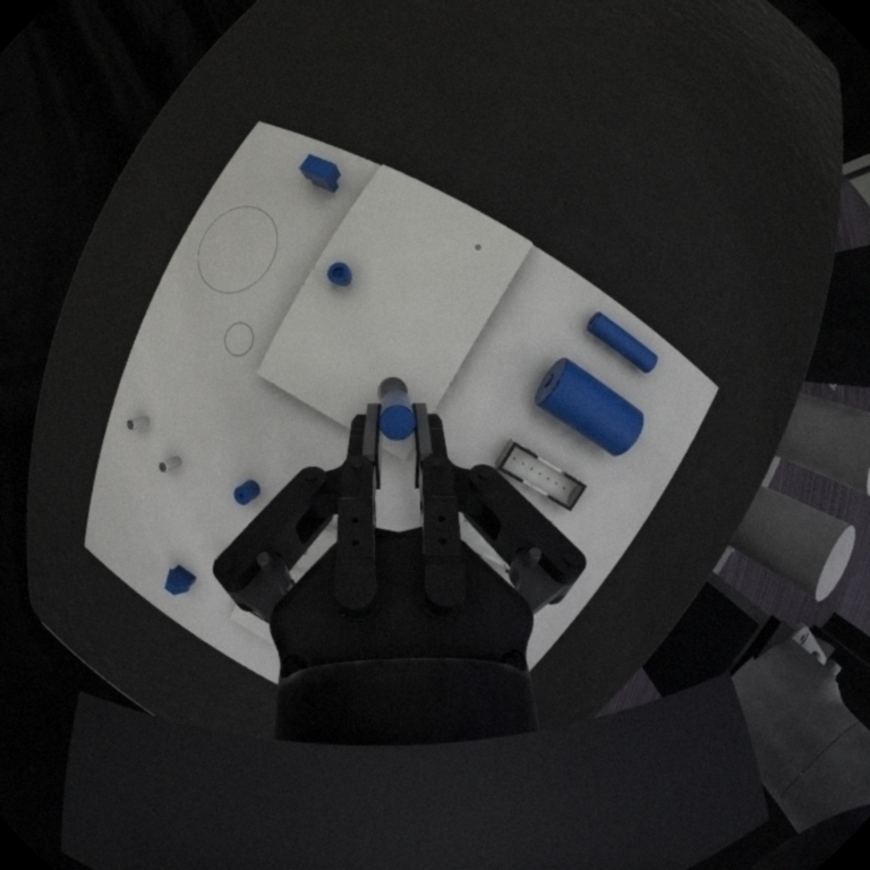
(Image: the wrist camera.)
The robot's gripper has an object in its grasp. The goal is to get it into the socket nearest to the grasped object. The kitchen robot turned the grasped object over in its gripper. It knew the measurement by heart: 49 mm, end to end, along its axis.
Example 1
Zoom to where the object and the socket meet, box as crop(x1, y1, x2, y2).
crop(340, 350, 460, 470)
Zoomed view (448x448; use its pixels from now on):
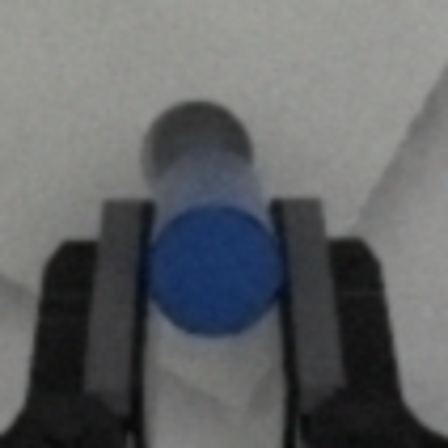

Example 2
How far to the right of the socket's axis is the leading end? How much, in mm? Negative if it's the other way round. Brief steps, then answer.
Leading end at (210, 200), socket at (196, 157)
Gap along the axis ≈ 4.4 mm
Pushed straight in, it lands at (212, 198)
Its miss has a component of 16.3 px to the right
Scale that way ≈ 6.58 px/mm
Offset = 16.3 / 6.58 = 2.5 mm
Answer: 2.5

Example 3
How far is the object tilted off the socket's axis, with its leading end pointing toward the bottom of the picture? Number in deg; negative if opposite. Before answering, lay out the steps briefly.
Leading end at (210, 200)
30 mm back along its center line: (212, 241)
If it were straight, that would be at (188, 218)
The difference has a component of 22.7 px toward the bottom of the picture
At about 7.76 px/mm, that's 22.7 / 7.76 = 2.9 mm
Its back end leans asin(2.9 / 30) = 6° that way, so its leading end points toward the top of the picture
Answer: -6

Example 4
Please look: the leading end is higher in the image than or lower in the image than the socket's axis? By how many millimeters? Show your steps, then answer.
Leading end at (210, 200), socket at (196, 157)
Gap along the axis ≈ 4.4 mm
Pushed straight in, it lands at (212, 198)
Its miss has a component of 41.2 px toward the bottom of the picture
Scale that way ≈ 6.61 px/mm
Offset = 41.2 / 6.61 = 6.2 mm
Answer: 6.2 mm lower

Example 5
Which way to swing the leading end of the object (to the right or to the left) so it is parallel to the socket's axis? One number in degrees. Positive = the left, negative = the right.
-6
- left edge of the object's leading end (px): (156, 202)
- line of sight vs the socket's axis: 6 degrees
